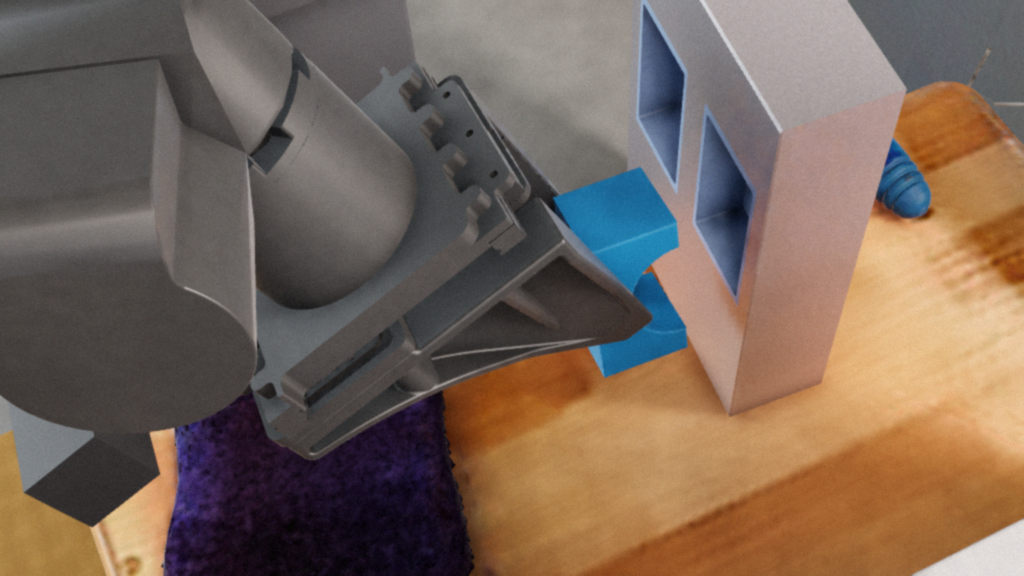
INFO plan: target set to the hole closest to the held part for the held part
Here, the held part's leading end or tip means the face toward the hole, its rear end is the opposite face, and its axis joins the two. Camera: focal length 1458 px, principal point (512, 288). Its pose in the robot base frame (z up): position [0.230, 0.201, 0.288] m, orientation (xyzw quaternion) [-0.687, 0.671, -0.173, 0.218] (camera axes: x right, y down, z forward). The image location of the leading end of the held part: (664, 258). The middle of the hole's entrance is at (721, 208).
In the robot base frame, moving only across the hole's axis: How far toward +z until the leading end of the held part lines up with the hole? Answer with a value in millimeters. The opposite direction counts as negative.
9
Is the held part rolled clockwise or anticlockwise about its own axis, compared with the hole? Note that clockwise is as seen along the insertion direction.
Anticlockwise
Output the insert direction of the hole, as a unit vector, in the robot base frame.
[0.39, -0.92, 0.00]
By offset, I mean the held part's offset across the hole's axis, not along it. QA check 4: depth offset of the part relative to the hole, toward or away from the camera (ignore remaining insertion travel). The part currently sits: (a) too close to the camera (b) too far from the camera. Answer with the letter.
b
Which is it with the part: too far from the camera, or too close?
Too far from the camera, 5 mm.
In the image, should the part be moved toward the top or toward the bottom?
Top
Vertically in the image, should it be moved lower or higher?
Higher
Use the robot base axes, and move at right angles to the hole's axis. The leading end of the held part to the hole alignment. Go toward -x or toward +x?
+x
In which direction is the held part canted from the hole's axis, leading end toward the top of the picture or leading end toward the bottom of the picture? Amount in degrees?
Up, 0.5°
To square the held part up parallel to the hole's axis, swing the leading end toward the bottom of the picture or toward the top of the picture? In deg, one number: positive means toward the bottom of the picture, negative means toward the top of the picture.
0.5
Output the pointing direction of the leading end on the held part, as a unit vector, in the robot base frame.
[0.39, -0.92, 0.01]
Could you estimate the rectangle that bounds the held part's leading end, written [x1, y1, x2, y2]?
[639, 165, 688, 348]
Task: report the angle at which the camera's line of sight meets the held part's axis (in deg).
76.2°
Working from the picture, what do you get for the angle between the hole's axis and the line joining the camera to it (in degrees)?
72.9°
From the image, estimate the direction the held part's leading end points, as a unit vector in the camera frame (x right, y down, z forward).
[0.93, -0.33, 0.14]
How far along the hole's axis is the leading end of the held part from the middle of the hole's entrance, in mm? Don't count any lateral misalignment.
22 mm
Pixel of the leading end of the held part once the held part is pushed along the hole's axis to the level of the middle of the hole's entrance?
(726, 237)
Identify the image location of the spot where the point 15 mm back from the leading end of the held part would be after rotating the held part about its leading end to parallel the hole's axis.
(622, 273)
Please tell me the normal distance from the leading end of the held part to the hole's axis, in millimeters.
11 mm
